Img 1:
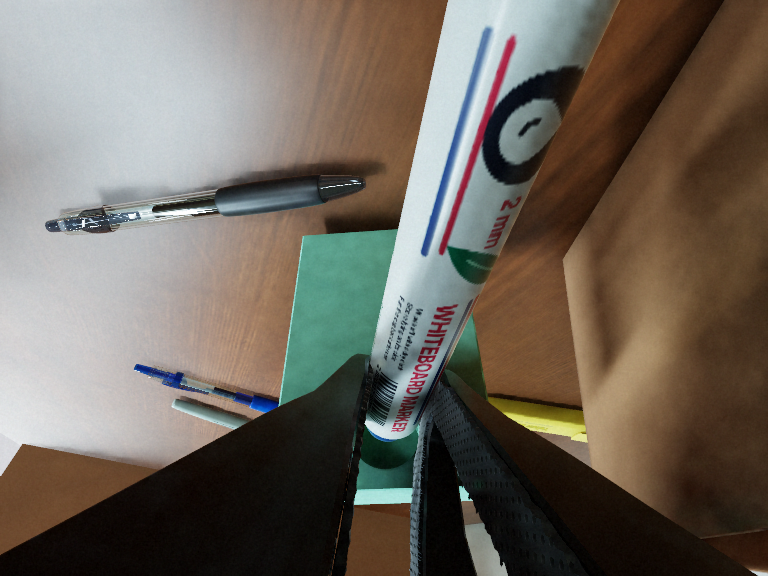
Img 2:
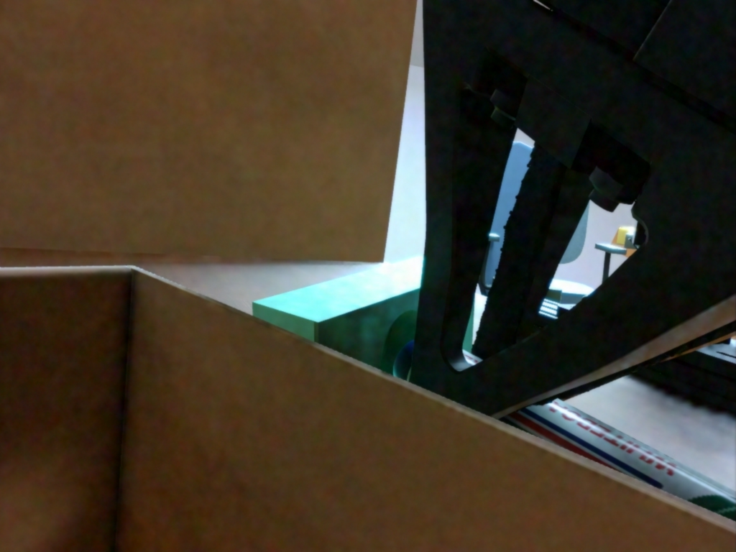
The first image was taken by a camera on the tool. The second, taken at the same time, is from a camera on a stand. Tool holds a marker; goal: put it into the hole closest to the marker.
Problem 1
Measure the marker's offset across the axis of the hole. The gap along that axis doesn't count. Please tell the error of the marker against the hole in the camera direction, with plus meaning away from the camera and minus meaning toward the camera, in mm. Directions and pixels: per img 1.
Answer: +2.3 mm
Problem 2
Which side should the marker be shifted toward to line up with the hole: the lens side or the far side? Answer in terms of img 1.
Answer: the lens side
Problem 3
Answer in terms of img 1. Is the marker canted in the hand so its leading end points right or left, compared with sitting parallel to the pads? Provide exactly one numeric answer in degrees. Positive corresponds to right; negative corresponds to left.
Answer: +2
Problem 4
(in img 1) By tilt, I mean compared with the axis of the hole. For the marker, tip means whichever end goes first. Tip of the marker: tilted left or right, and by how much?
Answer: Left by 13°
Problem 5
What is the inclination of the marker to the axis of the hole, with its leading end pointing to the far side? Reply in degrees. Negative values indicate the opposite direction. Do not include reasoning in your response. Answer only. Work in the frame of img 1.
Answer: -2
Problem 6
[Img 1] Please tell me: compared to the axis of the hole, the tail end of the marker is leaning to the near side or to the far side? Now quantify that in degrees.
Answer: far side, 2 deg
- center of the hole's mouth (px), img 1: [385, 432]
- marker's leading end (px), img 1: [386, 421]
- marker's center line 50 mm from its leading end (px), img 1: [424, 310]
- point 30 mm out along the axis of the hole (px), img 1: [375, 389]
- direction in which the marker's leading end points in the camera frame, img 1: [-0.14, 0.65, 0.74]
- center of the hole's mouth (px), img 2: [406, 349]
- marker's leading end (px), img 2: [409, 360]
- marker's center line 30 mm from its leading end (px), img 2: [509, 419]
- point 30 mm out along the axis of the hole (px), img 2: [523, 385]
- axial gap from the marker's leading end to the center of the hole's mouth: 1.5 mm
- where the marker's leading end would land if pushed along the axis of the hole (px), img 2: [404, 359]
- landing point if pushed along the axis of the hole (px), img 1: [386, 423]
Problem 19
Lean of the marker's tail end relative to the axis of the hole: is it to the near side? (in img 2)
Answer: yes
